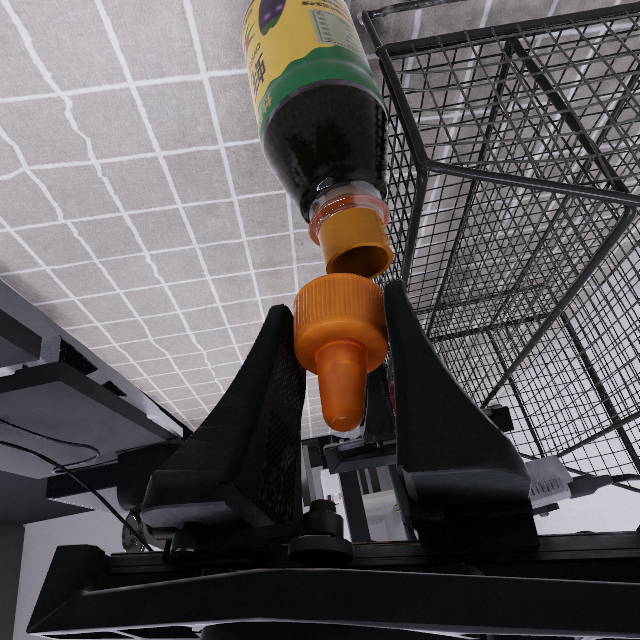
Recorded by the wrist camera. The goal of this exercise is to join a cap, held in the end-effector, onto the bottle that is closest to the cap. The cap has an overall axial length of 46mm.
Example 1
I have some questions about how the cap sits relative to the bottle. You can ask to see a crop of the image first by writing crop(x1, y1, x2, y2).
crop(230, 180, 520, 470)
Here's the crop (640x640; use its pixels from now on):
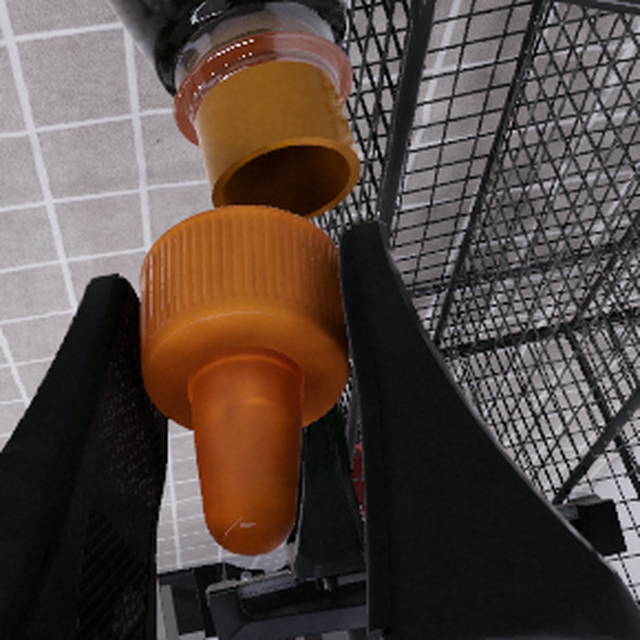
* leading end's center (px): [242, 281]
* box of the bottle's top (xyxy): [212, 137, 361, 228]
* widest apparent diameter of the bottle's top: 153 px
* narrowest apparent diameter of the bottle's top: 84 px
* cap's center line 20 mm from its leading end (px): [246, 381]
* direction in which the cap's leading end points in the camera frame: [0.00, -0.73, 0.69]
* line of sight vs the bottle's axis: 57°
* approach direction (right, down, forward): [-0.18, -0.87, 0.47]
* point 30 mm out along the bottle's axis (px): [330, 346]
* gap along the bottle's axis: 17.5 mm
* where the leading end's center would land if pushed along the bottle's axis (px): [221, 189]
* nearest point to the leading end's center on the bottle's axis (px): [311, 275]
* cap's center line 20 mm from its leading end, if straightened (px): [269, 398]

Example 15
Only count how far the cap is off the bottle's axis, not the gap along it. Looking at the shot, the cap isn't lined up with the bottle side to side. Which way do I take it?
Right

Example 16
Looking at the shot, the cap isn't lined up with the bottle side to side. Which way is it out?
Left

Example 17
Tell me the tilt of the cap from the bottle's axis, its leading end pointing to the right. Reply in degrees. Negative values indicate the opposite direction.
7

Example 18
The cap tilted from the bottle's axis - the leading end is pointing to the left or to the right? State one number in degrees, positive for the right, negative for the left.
7

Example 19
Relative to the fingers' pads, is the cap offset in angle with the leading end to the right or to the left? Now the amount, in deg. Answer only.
3° left

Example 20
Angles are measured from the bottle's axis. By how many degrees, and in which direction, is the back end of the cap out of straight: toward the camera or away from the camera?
17°, toward the camera

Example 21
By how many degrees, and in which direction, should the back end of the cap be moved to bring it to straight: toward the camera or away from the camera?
17°, away from the camera

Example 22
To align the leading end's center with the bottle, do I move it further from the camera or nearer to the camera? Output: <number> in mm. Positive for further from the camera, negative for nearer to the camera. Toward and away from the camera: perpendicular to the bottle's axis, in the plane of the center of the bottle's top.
3.8

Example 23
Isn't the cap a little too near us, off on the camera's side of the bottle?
Yes
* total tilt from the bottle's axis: 18°
